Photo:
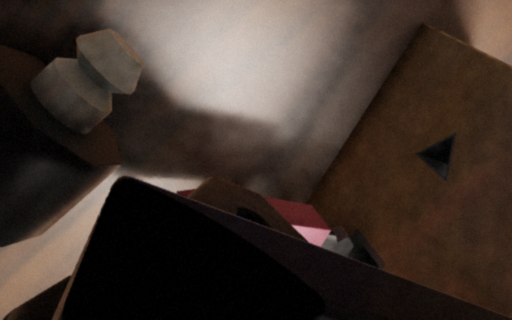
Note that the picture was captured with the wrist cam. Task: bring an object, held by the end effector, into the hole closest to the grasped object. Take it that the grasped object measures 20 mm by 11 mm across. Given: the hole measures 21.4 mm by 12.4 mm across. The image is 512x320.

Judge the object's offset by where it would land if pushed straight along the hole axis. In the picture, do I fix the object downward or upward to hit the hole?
Fix it downward in the picture.

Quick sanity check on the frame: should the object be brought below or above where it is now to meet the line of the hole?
Below

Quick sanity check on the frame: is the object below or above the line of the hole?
Above
